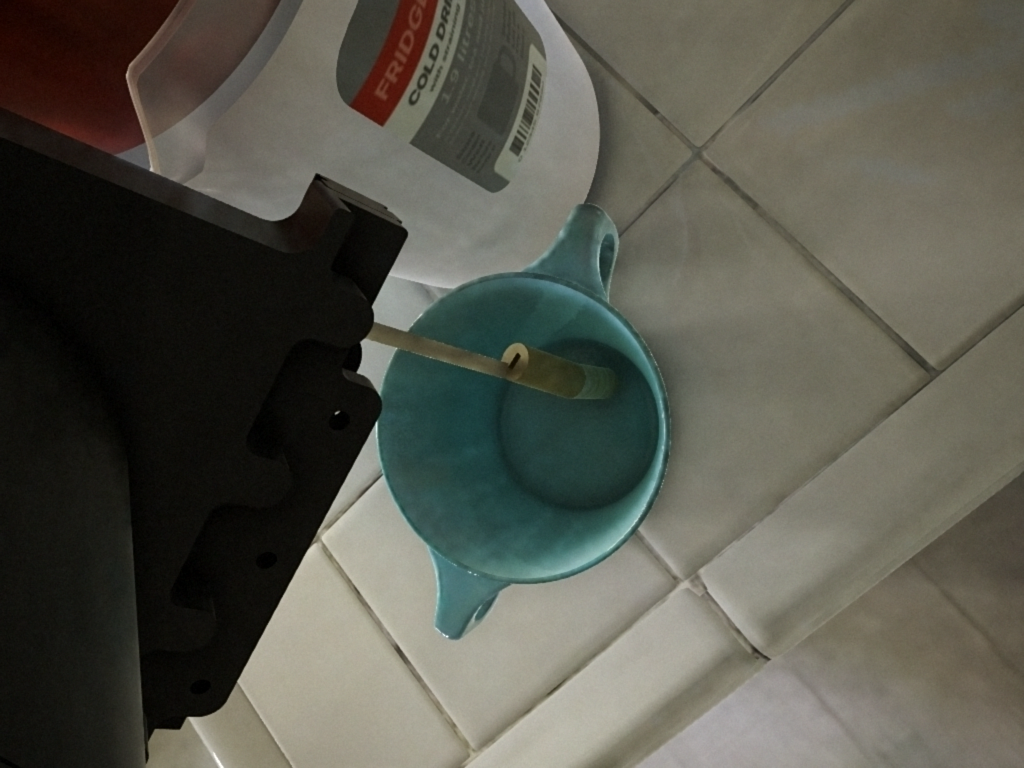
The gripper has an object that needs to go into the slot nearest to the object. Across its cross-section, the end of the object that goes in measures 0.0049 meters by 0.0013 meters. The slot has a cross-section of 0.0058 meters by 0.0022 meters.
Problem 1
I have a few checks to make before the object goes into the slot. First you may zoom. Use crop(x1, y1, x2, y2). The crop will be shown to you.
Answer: crop(430, 310, 560, 440)
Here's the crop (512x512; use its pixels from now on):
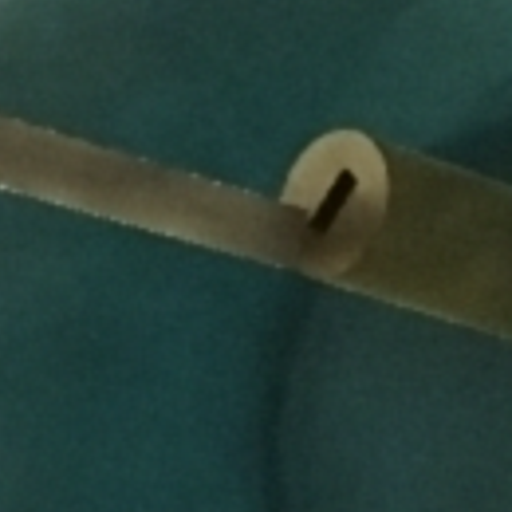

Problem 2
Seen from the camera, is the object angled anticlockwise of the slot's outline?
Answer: Yes

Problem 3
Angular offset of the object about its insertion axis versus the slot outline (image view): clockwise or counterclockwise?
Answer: counterclockwise

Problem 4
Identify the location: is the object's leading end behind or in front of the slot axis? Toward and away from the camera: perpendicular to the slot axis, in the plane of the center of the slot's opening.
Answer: Behind

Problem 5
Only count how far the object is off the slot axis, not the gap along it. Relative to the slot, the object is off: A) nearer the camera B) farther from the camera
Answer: B

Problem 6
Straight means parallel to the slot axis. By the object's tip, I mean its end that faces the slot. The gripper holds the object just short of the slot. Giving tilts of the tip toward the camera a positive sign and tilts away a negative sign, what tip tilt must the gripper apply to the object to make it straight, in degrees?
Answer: +2°
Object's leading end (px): (295, 239)
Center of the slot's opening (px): (332, 203)
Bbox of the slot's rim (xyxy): [305, 165, 359, 242]
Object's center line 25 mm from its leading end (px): (59, 168)
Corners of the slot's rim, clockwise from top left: (344, 165), (359, 180), (320, 242), (305, 226)
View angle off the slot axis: 47°
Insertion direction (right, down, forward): [0.69, 0.21, 0.69]

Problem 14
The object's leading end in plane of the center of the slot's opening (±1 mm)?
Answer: Yes
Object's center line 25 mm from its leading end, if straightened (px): (52, 161)
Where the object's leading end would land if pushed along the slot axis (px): (295, 239)
